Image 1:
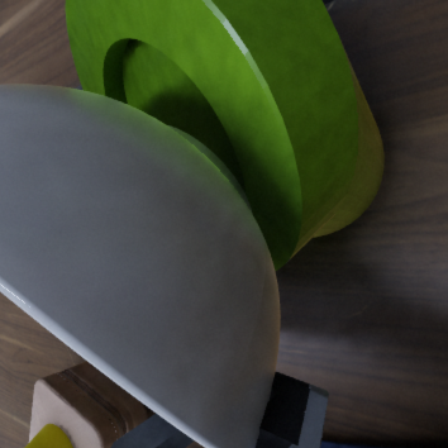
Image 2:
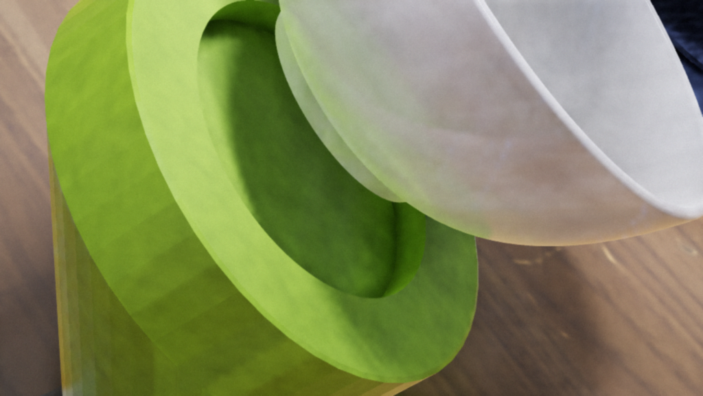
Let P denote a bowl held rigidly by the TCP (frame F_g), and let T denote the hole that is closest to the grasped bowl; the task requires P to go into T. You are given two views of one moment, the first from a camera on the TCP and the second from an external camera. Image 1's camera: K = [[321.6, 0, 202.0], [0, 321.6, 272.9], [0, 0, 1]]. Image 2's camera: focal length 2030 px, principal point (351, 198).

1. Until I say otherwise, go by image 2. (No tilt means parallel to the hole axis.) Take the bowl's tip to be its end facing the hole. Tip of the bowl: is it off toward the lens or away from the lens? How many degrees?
Toward the lens, 8°
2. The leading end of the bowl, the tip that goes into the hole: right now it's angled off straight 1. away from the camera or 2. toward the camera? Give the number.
2
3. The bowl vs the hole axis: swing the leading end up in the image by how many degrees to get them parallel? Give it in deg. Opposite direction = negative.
1
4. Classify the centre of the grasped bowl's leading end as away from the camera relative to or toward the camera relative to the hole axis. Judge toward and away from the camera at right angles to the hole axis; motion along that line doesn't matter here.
Away
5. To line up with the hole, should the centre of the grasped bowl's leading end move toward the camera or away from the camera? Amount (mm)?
17.0 mm toward
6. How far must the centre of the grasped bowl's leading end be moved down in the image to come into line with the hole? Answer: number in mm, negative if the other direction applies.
4.9
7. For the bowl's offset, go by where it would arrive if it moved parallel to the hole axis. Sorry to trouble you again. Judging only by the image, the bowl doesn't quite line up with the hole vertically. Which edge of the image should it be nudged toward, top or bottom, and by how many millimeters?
Bottom, 4.9 mm
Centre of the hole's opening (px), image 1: (170, 156)
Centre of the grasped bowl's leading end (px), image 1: (191, 191)
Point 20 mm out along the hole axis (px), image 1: (132, 183)
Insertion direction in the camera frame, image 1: [0.71, -0.63, 0.30]
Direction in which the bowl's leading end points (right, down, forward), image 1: [0.61, -0.73, 0.30]
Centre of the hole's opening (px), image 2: (316, 146)
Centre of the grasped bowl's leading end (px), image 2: (348, 103)
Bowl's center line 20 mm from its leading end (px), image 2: (410, 62)
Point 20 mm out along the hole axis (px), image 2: (376, 109)
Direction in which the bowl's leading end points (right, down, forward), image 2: [-0.78, 0.50, 0.38]
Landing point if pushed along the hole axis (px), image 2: (335, 111)
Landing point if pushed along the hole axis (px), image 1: (200, 185)
